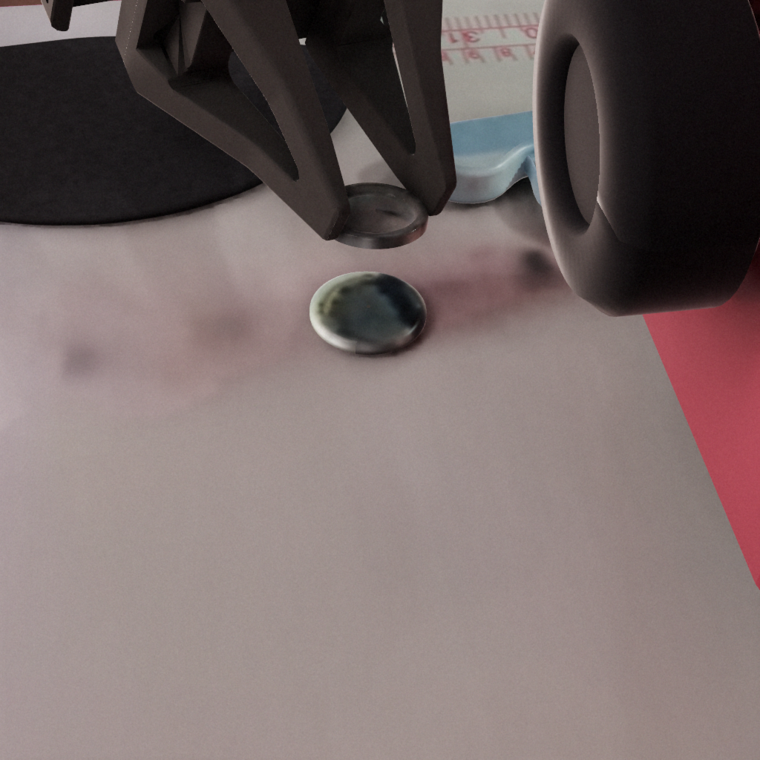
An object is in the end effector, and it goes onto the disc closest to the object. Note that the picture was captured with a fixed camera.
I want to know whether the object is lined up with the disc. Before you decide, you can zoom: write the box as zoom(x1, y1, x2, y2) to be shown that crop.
zoom(240, 130, 490, 380)
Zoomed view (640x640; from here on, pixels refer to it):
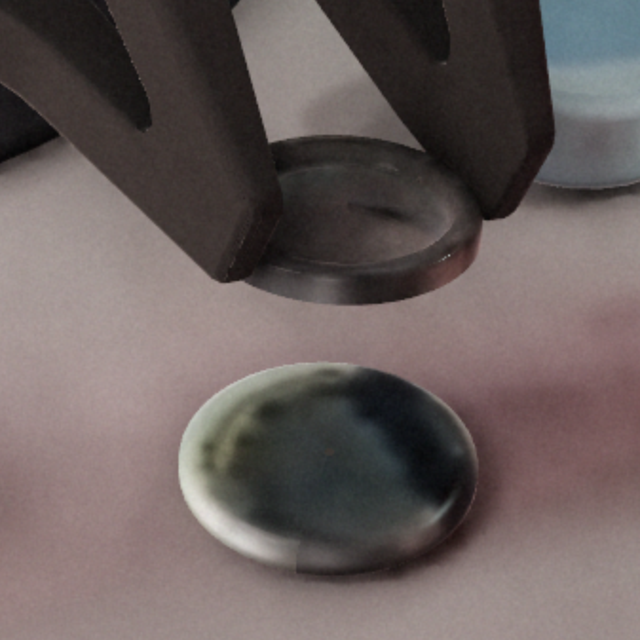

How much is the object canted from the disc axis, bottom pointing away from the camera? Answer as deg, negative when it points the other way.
-8

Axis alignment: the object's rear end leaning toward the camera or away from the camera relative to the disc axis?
Away
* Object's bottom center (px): (340, 230)
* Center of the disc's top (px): (328, 451)
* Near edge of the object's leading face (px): (337, 305)
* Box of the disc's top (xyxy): [181, 356, 477, 552]
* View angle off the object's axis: 59 degrees
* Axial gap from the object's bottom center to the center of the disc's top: 28.8 mm
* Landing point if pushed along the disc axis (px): (330, 454)
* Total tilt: 8 degrees
